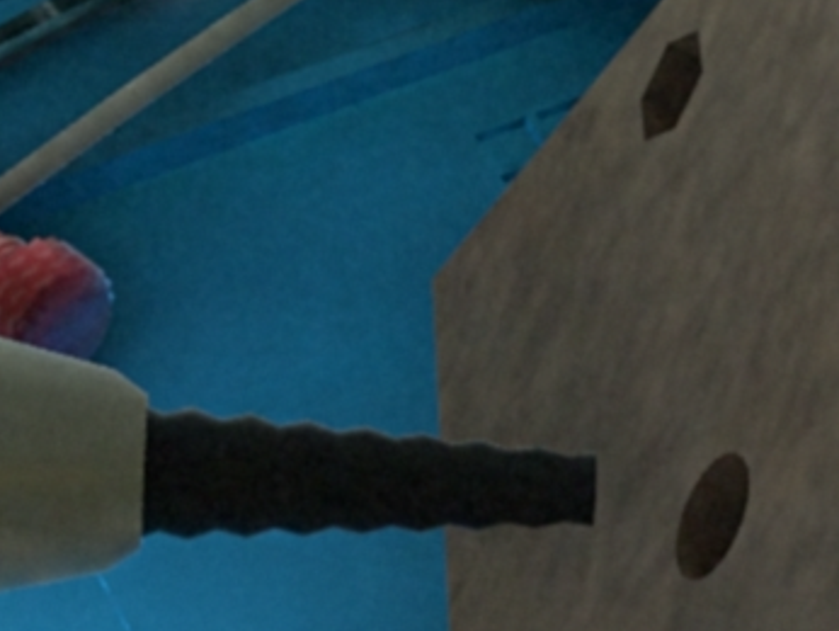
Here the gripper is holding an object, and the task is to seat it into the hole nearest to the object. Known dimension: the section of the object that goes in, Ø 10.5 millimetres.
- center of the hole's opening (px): (712, 516)
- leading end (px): (594, 490)
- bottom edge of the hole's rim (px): (687, 580)
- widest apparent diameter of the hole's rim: 136 px
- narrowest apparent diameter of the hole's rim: 59 px
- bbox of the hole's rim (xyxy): [675, 452, 749, 580]
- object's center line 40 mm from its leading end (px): (120, 471)
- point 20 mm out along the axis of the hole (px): (509, 437)
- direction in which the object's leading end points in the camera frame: [1.00, 0.04, 0.09]
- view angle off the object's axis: 86.5 degrees
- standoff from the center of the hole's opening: 7 mm
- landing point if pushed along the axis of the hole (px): (664, 517)
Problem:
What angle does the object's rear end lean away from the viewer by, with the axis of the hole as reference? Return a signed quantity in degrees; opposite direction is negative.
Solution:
21.1
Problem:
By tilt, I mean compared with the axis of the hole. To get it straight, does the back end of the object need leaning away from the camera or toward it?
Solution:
Toward the camera
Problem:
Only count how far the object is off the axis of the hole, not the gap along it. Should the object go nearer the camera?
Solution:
Yes
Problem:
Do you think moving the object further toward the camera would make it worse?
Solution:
No
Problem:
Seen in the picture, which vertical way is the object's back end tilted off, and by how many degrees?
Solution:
Down, 18.8°
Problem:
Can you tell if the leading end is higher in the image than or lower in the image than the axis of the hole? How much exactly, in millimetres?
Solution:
lower, 1 mm
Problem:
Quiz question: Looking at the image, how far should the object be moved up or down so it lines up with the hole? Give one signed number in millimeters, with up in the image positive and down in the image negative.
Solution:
+1 mm
